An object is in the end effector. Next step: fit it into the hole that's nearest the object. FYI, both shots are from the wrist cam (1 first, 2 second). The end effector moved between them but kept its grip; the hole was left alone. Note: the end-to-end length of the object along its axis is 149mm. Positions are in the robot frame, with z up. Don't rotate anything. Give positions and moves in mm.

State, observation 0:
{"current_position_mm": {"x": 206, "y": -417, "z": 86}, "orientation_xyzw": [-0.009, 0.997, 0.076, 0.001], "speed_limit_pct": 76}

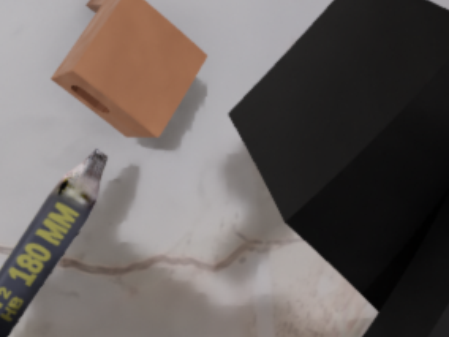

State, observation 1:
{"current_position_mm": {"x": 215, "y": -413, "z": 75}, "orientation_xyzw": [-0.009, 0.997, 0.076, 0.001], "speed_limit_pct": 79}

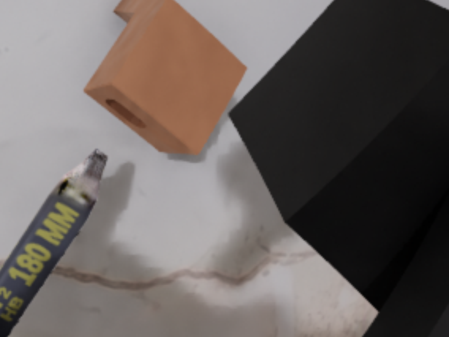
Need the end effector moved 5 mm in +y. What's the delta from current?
{"x": 0, "y": 5, "z": 0}
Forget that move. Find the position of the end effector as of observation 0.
{"x": 206, "y": -417, "z": 86}
